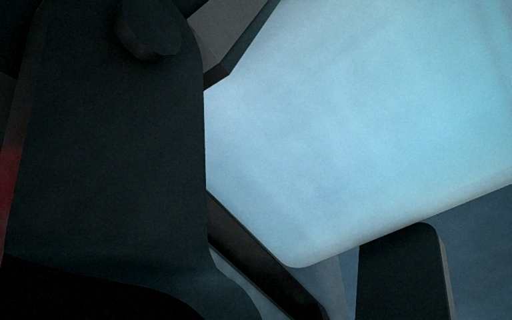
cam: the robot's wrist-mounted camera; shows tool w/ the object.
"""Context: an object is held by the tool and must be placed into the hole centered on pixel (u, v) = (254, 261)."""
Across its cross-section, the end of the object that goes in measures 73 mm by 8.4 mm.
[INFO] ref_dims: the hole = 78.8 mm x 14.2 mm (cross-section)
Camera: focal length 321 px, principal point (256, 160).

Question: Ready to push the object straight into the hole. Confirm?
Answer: No. Move the object 18.8 mm down in the image and 2.1 mm away from the camera. Then guide it straight in.
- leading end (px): (224, 203)
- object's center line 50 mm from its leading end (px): (384, 112)
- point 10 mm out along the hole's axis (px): (283, 248)
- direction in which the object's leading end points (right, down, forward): [-0.80, 0.48, 0.37]
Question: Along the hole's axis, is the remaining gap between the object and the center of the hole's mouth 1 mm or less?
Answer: yes
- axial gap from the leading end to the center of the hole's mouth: 0.3 mm
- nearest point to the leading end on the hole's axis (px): (255, 260)
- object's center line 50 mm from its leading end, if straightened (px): (385, 113)
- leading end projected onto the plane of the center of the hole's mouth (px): (223, 203)
